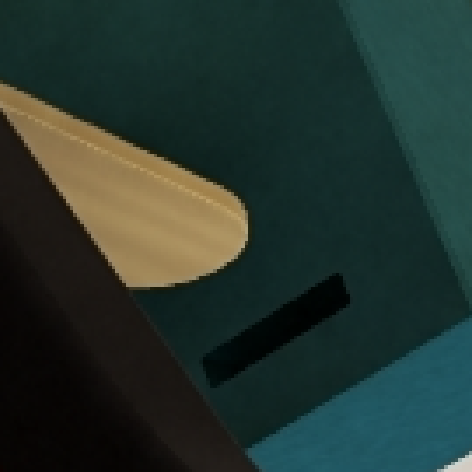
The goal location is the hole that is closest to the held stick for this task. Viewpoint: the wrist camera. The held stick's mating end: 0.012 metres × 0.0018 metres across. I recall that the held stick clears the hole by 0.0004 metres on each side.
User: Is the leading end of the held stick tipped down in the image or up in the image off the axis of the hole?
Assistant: down

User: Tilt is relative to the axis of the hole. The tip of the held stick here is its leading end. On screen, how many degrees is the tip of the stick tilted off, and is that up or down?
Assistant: 7°, down

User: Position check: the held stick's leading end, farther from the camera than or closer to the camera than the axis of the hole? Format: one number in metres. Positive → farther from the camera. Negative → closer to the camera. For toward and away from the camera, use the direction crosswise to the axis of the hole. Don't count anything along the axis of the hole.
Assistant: -0.0014

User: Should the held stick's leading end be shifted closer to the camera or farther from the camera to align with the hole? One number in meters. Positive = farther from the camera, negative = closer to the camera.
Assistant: 0.0014

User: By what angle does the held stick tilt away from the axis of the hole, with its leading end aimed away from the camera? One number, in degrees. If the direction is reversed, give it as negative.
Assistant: -7

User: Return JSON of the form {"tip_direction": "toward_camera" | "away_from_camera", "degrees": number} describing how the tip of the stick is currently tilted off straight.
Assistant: {"tip_direction": "toward_camera", "degrees": 7}

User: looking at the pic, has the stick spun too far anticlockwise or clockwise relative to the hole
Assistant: clockwise

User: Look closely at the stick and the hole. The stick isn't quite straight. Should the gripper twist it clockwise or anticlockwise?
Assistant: anticlockwise

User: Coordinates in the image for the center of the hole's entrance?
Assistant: (273, 331)

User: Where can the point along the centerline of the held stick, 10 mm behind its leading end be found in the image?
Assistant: (107, 213)

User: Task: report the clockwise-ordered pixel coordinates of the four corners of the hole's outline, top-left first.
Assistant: (199, 358), (339, 270), (352, 303), (211, 390)

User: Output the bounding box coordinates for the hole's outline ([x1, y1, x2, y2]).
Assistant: [199, 270, 352, 390]

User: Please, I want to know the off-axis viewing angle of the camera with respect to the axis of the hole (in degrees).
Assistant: 37°

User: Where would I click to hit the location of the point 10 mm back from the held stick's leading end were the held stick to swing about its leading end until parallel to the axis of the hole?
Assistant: (115, 235)
